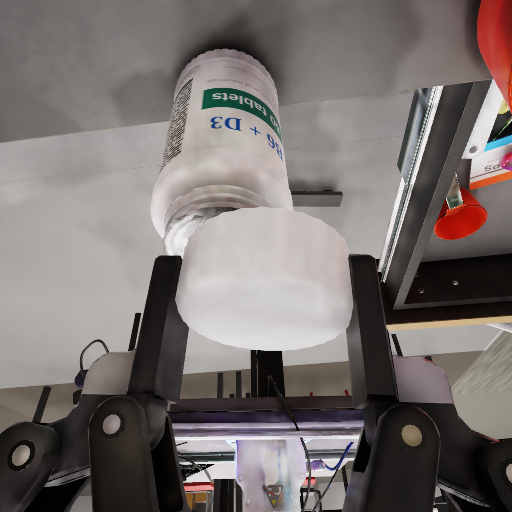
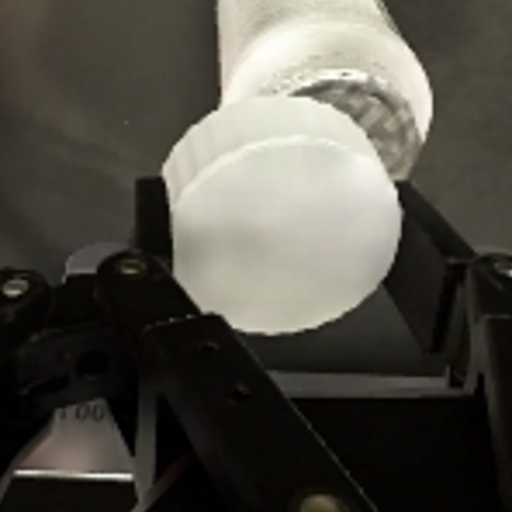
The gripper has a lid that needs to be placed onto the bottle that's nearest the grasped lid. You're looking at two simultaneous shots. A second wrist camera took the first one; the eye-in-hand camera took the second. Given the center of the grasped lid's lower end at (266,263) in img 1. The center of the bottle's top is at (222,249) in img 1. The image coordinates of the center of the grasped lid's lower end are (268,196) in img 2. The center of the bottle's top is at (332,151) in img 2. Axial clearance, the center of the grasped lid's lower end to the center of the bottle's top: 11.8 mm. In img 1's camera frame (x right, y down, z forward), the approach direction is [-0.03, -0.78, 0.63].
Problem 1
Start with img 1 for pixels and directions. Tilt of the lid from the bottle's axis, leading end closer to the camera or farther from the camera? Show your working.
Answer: If it were straight, the lid would be seen about 52° from end-on
It's seen about 55° from end-on
Its tail end leans 55 - 52 = 3° farther from the camera, so its leading end points closer to the camera
Answer: Closer
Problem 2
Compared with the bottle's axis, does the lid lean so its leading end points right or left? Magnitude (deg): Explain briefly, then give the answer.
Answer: Leading end at (266,263)
10 mm back along its center line: (265,290)
If it were straight, that would be at (268,289)
The difference has a component of 3.2 px left
At about 3.36 px/mm, that's 3.2 / 3.36 = 1.0 mm
Its tail end leans asin(1.0 / 10) = 6° that way, so its leading end points right
Answer: 6° right
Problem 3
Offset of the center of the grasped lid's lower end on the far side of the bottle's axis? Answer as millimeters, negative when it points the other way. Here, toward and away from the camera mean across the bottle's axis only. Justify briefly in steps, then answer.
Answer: Img 1: leading end at (266,263), bottle at (222,249)
Img 2: leading end at (268,196), bottle at (332,151)
Let g be the gap along the axis, d the offset away from img 1's camera, and s the offset to the right in img 1
s ≈ 14.7 mm
In img 1 it looks 3.6 mm out along the axis: 0.77 g + 0.64 d - 0.05 s = 3.6
In img 2 it looks 6.3 mm out along the axis: 0.54 g - 0.75 d - 0.38 s = 6.3
Solving: g = 11.8 mm, d = -7.4 mm
Answer: -7.4
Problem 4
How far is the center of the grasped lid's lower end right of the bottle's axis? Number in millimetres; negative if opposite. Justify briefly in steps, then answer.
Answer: Leading end at (266,263), bottle at (222,249)
Gap along the axis ≈ 11.8 mm
Pushed straight on, it lands at (265,235)
Its miss has a component of 43.1 px right
Scale that way ≈ 2.93 px/mm
Offset = 43.1 / 2.93 = 14.7 mm
Answer: +14.7
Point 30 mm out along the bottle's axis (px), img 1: (219,327)
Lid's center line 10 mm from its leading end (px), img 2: (276,220)
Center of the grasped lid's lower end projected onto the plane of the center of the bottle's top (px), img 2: (264,168)
